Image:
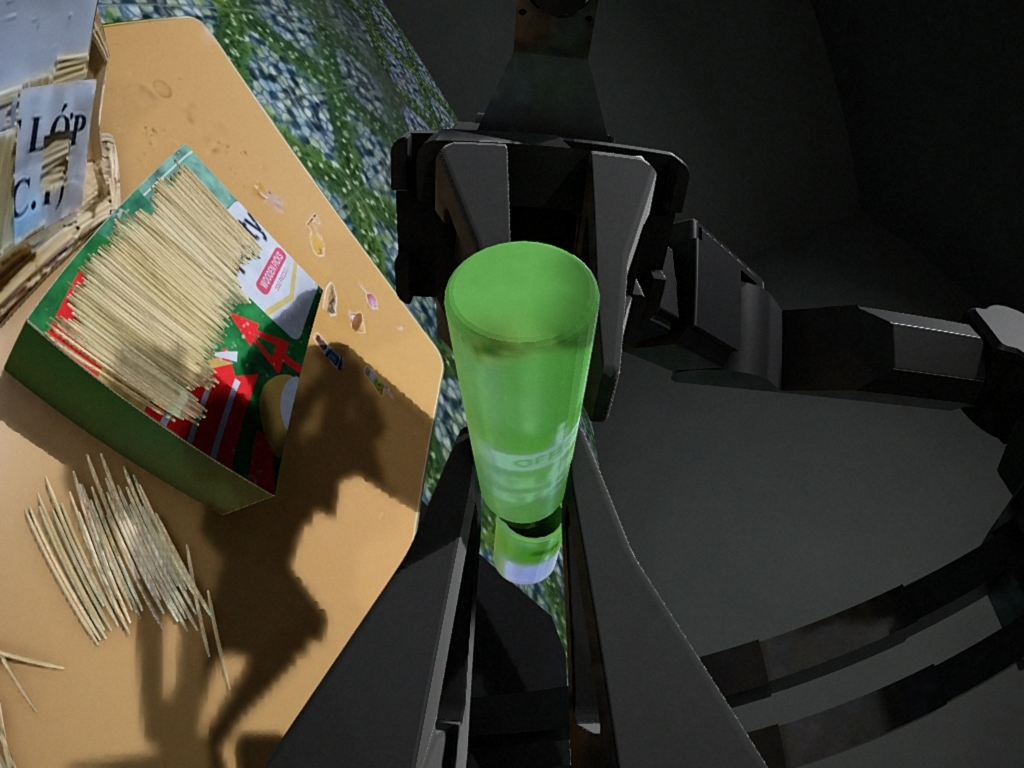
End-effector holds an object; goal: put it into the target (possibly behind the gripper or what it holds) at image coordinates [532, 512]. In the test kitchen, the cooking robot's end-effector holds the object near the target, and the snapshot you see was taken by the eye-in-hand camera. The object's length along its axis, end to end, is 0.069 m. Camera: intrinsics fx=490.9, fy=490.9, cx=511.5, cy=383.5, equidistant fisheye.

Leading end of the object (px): (523, 499)
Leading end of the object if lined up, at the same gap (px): (538, 482)
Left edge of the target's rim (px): (502, 507)
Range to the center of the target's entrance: 13.1 cm

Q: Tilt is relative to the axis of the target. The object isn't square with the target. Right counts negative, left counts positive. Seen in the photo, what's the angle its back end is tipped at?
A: 3°

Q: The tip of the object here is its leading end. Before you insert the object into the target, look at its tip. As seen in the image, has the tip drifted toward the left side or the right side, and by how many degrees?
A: The right side, 3 degrees

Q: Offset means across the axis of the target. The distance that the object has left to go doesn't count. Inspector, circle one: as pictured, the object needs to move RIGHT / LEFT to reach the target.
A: Right

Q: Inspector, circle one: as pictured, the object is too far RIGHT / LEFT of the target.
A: Left

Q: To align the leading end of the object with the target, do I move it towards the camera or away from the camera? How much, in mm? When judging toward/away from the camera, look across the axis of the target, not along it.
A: 6.0 mm away

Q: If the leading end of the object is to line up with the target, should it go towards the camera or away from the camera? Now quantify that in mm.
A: 6.0 mm away
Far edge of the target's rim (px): (536, 489)
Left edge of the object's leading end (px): (492, 495)
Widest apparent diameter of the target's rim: 60 px
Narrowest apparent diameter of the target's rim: 48 px

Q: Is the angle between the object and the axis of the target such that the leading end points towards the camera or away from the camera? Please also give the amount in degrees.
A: 16° away

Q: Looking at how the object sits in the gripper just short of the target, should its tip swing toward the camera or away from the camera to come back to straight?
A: Its tip should swing 16° toward the camera.
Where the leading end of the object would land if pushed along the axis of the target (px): (519, 529)
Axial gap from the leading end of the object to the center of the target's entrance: 13.0 mm
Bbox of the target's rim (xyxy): [502, 489, 562, 537]
